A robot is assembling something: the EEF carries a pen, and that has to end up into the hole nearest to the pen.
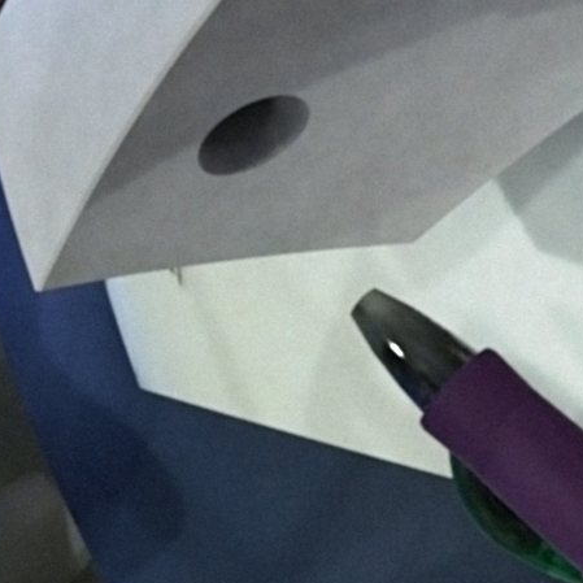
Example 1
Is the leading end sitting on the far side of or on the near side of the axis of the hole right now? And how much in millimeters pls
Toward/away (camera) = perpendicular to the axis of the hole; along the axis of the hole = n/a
5.3 mm to the near side
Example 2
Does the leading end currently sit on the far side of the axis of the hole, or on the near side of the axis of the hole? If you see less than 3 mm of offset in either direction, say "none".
Near side
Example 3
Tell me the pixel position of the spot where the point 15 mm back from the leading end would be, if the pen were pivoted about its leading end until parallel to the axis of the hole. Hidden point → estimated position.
[428, 418]
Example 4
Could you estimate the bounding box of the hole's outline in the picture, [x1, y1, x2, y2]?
[197, 95, 309, 175]
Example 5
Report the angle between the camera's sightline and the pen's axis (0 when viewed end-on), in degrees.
74
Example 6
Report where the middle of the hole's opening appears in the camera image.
[254, 136]
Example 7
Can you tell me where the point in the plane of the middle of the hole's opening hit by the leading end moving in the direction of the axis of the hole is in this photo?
[263, 107]
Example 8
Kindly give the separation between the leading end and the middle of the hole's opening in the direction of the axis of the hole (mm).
29.0
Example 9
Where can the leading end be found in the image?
[363, 302]
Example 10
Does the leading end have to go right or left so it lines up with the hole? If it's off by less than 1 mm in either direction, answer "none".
Left
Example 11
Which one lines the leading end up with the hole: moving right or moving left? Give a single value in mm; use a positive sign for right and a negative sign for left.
-2.6
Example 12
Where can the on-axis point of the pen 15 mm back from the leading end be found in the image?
[460, 392]
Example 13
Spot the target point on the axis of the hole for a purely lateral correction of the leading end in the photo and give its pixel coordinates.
[349, 324]
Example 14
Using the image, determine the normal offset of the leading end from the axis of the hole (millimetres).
5.9
